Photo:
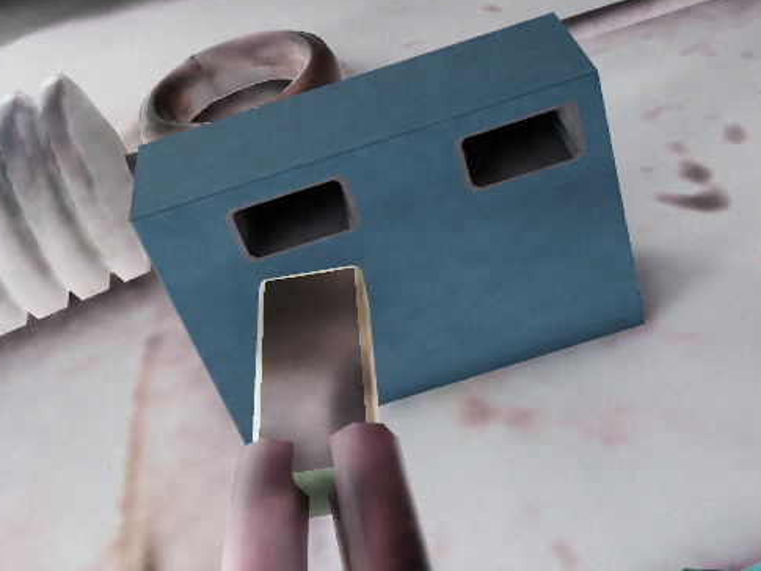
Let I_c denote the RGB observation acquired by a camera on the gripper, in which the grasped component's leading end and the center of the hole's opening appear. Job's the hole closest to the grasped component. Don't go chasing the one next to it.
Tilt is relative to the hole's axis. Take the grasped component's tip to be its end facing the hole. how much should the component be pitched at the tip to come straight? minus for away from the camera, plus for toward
-2°

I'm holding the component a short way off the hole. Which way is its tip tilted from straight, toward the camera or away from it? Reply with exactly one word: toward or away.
toward

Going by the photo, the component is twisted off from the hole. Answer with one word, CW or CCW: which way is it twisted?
CW

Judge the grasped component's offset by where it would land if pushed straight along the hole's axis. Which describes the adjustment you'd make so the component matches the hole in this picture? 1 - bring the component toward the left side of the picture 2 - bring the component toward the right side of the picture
1

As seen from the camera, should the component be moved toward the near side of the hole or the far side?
far

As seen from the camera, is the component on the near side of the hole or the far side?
near

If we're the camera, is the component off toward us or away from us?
toward us
